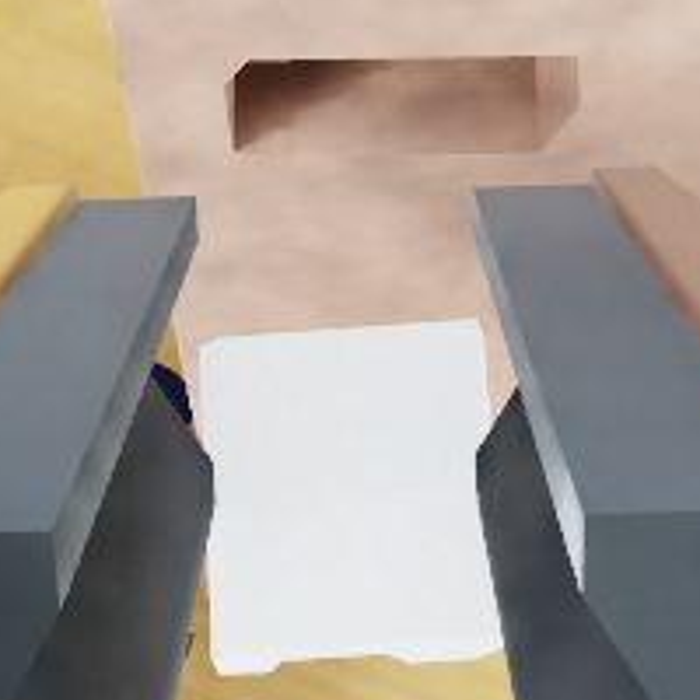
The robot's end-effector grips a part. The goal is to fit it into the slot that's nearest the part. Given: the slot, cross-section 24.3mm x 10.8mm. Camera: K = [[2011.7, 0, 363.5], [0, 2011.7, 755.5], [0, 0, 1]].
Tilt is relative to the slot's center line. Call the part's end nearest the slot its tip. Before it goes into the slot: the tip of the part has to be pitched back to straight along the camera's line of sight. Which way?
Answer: Away from the lens
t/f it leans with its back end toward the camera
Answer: false
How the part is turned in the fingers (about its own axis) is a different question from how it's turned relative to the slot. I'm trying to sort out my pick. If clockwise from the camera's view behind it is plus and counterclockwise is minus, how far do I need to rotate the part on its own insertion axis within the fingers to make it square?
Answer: 2°
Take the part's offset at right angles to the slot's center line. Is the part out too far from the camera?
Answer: Yes
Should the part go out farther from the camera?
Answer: No
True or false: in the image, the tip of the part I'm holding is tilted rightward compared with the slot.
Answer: False
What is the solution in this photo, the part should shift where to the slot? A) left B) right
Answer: B
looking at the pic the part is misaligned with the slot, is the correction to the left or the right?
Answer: to the right
